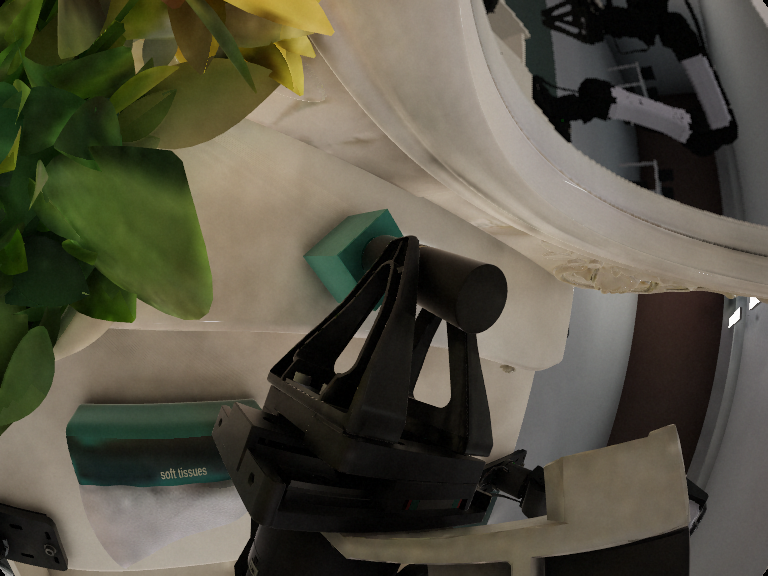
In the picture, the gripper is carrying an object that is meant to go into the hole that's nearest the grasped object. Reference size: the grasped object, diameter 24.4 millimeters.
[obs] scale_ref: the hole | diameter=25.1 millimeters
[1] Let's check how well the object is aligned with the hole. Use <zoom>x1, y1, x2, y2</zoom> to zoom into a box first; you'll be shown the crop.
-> <zoom>330, 130, 600, 400</zoom>
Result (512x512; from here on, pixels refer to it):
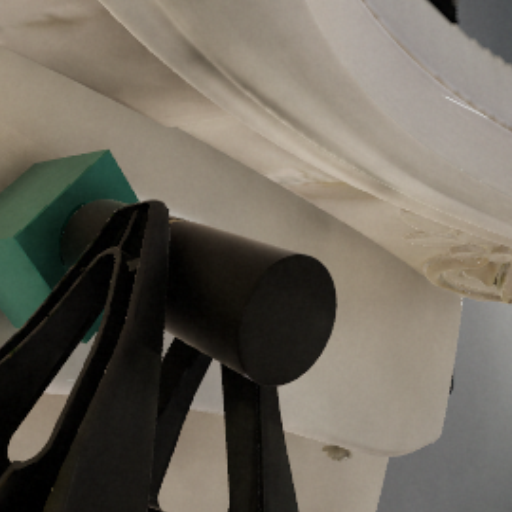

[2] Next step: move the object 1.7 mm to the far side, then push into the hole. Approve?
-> Not yet. Swing the object's tail end 10.5 degrees toward the top of the picture and 10.9 degrees to the far side, pivoting on its leading end. Then make that move, and push it straight in.
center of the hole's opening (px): (96, 244)
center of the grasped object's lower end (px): (101, 243)
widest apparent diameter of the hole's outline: 90 px
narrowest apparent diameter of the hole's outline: 71 px
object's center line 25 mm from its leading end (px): (148, 262)
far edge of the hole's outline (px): (130, 245)
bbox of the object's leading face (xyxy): [60, 198, 140, 286]
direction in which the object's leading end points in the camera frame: [-0.45, -0.26, 0.85]
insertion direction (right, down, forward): [-0.62, -0.07, 0.78]
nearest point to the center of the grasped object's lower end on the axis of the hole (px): (106, 244)
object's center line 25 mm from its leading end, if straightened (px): (165, 243)
